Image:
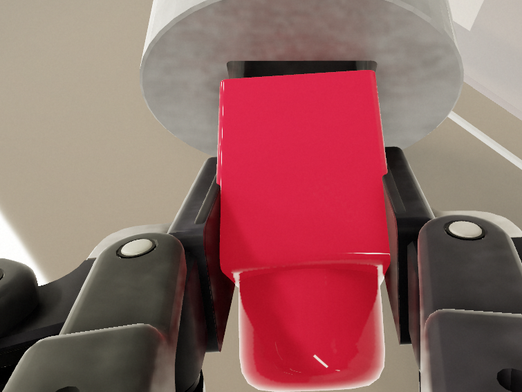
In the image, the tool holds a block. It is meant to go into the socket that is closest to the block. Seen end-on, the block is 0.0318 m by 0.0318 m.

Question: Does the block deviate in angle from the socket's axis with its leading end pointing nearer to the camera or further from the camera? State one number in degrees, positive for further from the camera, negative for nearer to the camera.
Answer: -5
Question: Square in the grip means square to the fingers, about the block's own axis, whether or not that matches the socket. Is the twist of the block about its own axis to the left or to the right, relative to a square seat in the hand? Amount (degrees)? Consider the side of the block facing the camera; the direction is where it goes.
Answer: 0°
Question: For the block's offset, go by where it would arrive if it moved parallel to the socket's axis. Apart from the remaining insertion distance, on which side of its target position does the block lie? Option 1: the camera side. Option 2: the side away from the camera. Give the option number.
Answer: 1
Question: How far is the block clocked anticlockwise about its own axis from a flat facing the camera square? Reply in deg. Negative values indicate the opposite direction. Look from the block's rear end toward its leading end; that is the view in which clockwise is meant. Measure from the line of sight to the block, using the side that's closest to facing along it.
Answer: 2
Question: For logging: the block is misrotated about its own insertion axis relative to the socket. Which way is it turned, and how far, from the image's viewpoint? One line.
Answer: counterclockwise 4 degrees
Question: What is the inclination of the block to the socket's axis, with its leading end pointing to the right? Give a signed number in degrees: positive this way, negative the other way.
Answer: -2
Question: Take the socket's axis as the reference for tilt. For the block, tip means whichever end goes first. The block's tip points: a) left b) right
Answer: a
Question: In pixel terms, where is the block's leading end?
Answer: x=301, y=110
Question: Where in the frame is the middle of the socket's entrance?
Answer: x=301, y=103
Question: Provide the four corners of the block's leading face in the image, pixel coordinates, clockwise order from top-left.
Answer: x=218, y=78, x=375, y=68, x=366, y=135, x=243, y=142
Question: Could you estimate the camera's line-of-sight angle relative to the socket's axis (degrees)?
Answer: 56
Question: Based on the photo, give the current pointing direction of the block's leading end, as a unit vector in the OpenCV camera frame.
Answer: [-0.04, -0.90, 0.44]
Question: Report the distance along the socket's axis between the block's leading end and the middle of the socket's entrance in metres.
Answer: 0.0061 m
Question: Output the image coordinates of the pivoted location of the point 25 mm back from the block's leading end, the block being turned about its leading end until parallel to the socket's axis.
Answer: x=301, y=213
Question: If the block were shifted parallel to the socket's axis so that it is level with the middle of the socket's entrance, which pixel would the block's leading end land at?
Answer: x=300, y=88
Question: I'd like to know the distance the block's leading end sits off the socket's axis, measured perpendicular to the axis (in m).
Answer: 0.0062
